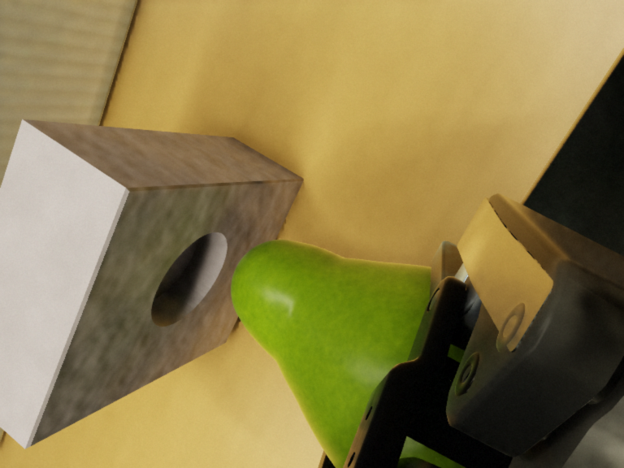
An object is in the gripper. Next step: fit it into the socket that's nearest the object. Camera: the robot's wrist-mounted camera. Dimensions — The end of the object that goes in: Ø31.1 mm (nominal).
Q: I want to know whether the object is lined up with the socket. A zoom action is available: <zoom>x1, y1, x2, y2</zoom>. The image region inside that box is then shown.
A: <zoom>100, 128, 440, 468</zoom>
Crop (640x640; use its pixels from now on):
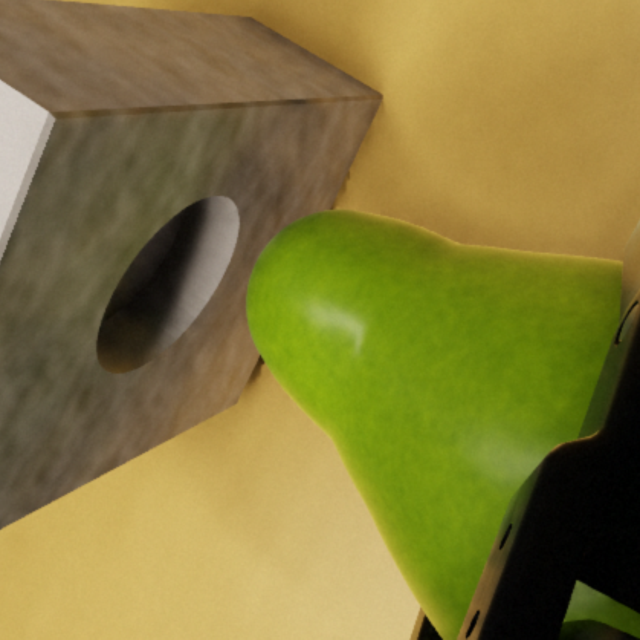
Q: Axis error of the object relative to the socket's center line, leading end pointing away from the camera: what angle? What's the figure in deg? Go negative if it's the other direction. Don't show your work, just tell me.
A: 1
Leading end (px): [271, 255]
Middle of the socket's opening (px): [171, 285]
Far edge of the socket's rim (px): [206, 304]
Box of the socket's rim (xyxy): [96, 196, 238, 373]
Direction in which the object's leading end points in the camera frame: [-0.81, -0.51, 0.30]
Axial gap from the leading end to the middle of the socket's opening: 12.5 mm
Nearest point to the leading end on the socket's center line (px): [228, 324]
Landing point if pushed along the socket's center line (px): [214, 218]
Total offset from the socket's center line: 13.7 mm
